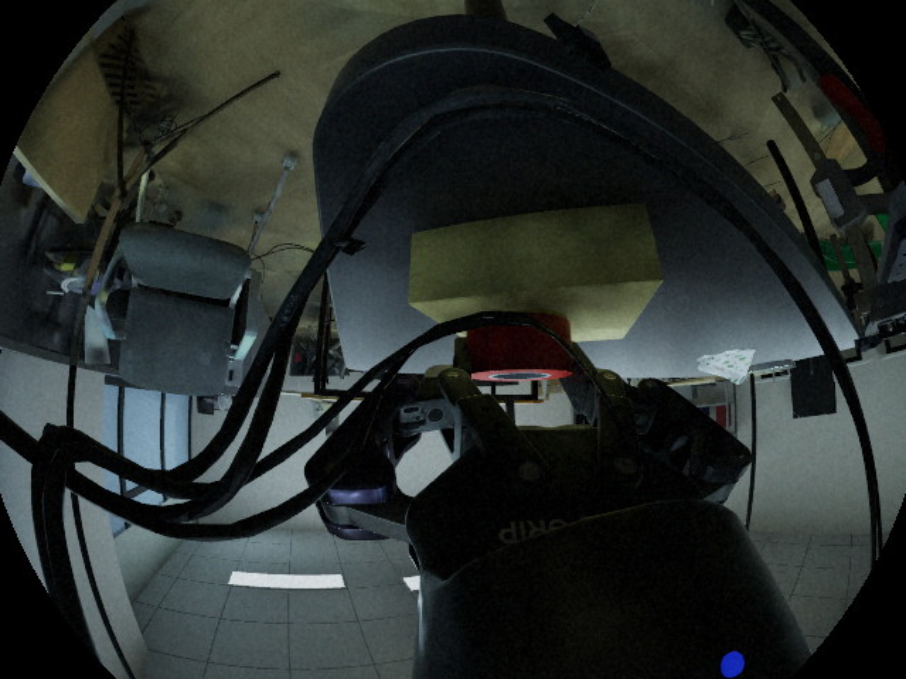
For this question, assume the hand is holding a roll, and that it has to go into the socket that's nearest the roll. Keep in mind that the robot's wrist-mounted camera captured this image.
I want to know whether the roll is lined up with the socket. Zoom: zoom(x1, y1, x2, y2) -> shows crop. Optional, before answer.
zoom(400, 240, 600, 440)
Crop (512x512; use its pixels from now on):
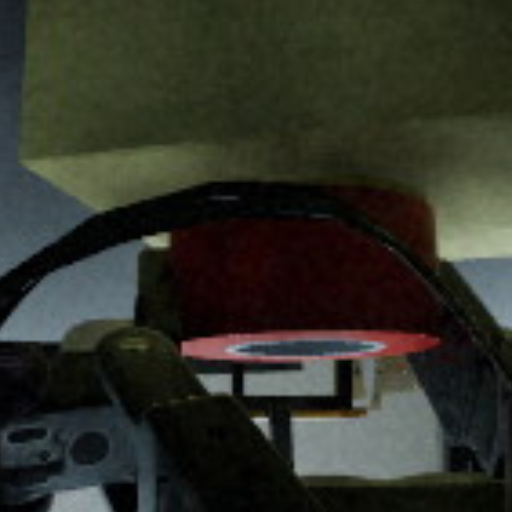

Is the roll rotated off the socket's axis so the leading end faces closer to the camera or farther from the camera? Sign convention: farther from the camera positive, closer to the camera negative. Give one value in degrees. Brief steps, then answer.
If it were straight, the roll would be seen about 76° from end-on
It's seen about 76° from end-on
Its back end leans 76 - 76 = 0°
Answer: 0

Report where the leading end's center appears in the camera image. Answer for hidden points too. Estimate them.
[302, 222]

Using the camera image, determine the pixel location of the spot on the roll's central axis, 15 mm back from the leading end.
[304, 299]

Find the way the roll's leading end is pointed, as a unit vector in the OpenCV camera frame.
[0.01, -0.98, 0.21]

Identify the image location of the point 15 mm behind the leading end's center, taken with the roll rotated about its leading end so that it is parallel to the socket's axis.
[304, 299]

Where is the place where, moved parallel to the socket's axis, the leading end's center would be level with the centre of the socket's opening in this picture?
[301, 208]

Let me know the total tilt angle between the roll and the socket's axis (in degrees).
1
